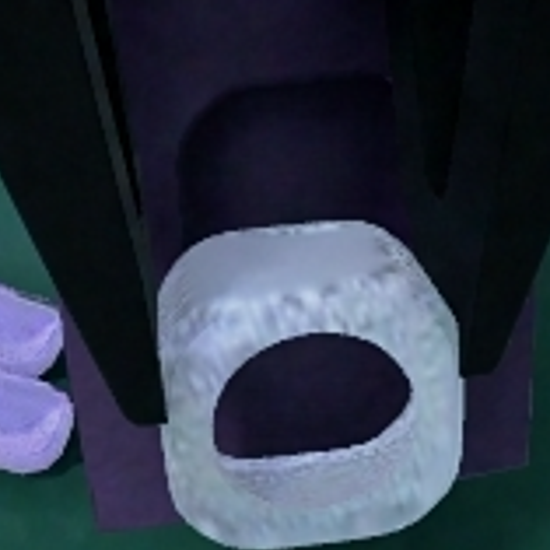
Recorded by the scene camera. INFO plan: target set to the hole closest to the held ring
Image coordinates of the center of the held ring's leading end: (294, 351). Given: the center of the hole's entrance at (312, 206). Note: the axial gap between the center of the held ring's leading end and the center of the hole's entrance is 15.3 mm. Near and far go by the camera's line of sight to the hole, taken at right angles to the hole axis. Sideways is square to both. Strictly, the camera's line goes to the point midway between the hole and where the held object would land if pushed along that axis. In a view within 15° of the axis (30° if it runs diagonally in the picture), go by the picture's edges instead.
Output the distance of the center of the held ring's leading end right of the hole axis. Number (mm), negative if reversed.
-9.0

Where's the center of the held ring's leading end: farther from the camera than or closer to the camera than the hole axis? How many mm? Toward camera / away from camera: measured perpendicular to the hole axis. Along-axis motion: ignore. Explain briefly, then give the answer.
Leading end at (294, 351), hole at (312, 206)
Gap along the axis ≈ 15.3 mm
Pushed straight in, it lands at (269, 294)
Its miss has a component of 56.0 px farther from the camera
Scale that way ≈ 8.33 px/mm
Offset = 56.0 / 8.33 = 6.7 mm
=> farther, 6.7 mm

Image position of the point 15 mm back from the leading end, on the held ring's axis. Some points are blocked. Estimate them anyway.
(316, 427)

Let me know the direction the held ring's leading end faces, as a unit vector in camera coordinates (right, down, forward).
[-0.06, -0.31, 0.95]

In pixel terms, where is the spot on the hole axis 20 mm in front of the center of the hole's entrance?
(356, 267)

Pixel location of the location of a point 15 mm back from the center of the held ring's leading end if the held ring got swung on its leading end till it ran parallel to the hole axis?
(327, 424)
